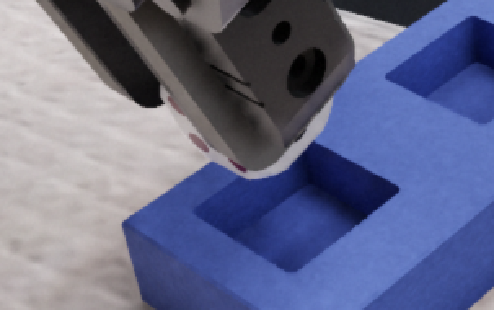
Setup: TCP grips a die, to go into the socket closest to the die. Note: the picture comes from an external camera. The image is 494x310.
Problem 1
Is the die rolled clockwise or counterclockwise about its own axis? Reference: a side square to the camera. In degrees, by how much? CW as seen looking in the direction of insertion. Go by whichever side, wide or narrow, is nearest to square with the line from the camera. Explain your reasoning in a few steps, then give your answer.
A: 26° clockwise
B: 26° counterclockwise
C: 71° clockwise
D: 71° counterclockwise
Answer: Across its leading end, its midline runs from [228, 171] to [304, 91]
Square to the camera, that would run from [215, 158] to [317, 103]
So it's rolled about 26° counterclockwise
Answer: B
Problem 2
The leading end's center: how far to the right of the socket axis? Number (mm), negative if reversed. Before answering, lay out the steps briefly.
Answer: Leading end at [267, 130], socket at [296, 200]
Gap along the axis ≈ 11.2 mm
Pushed straight in, it lands at [279, 192]
Its miss has a component of 15.4 px left
Scale that way ≈ 7.05 px/mm
Offset = 15.4 / 7.05 = 2.2 mm
Answer: -2.2
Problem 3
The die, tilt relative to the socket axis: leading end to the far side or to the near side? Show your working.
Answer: Leading end at [267, 130]
10 mm back along its center line: [242, 83]
If it were straight, that would be at [255, 73]
The difference has a component of 6.2 px to the near side
At about 4.17 px/mm, that's 6.2 / 4.17 = 1.5 mm
Its back end leans asin(1.5 / 10) = 9° that way, so its leading end points to the far side
Answer: far side
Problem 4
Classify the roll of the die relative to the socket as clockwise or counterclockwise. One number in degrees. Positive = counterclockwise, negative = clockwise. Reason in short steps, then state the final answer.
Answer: Across its leading end, its midline runs from [228, 171] to [304, 91]
Matched to the socket, that would run from [227, 170] to [305, 92]
So it's rolled about 2° counterclockwise
Answer: 2
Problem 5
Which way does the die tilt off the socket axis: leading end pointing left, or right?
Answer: right
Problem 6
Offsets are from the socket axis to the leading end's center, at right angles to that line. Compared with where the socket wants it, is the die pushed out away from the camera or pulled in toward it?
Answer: Pushed out
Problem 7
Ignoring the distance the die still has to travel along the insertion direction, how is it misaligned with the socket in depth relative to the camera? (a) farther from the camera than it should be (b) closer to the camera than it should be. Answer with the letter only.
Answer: a
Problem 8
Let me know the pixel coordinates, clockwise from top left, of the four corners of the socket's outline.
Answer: [189, 211], [300, 133], [403, 188], [292, 275]
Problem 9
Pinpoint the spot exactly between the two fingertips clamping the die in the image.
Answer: [216, 47]
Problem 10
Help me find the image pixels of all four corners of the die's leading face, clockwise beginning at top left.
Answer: [265, 73], [344, 110], [268, 192], [190, 151]
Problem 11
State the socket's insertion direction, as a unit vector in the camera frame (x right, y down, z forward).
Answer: [0.08, 0.85, 0.53]
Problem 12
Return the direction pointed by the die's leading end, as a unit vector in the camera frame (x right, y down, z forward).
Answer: [0.24, 0.71, 0.66]
